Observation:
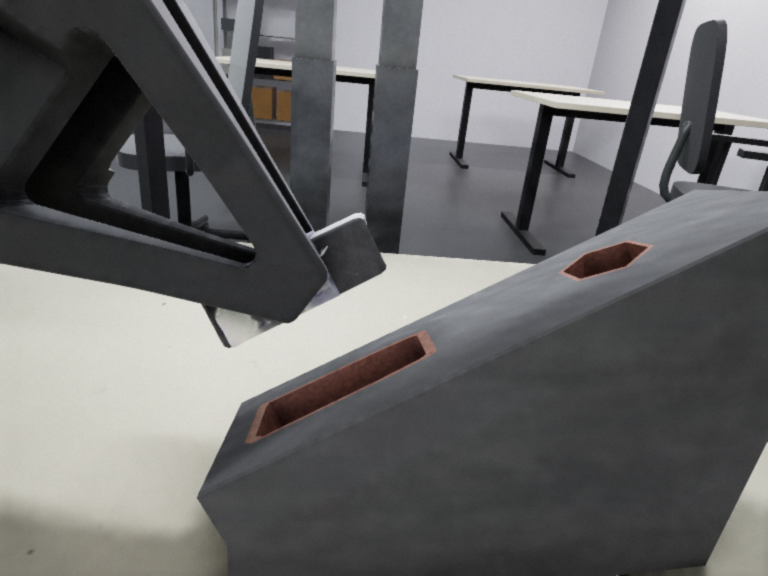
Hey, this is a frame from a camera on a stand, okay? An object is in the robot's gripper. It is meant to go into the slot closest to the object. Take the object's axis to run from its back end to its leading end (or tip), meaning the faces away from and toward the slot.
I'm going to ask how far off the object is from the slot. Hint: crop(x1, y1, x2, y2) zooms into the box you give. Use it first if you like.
crop(80, 180, 450, 550)
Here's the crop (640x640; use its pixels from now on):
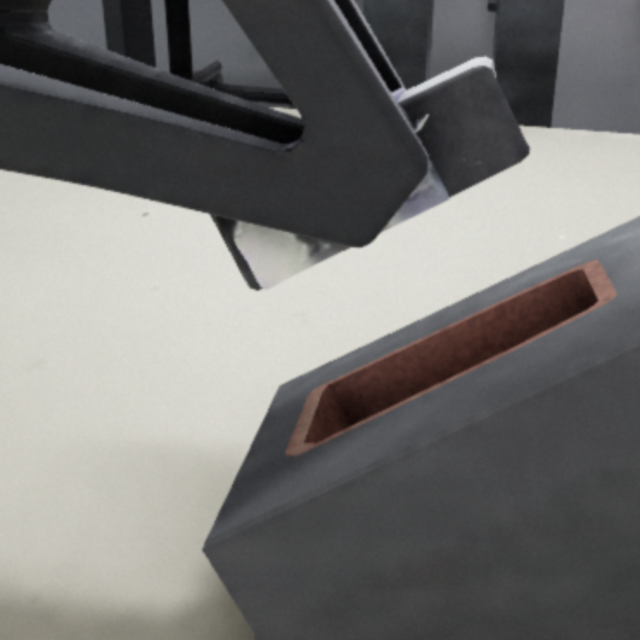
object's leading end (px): x=396, y=214
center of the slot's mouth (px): x=451, y=351
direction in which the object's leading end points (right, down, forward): [0.42, 0.88, 0.21]
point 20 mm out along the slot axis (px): x=384, y=221
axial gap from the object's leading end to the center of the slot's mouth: 19 mm
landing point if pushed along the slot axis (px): x=457, y=330
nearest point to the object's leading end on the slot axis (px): x=388, y=228
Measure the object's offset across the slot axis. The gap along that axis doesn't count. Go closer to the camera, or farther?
Closer.
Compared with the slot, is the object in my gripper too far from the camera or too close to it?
It's too far from the camera.
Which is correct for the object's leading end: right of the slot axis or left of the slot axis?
right
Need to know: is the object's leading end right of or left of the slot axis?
right
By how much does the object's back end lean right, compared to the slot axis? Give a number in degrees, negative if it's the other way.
0
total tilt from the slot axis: 0°
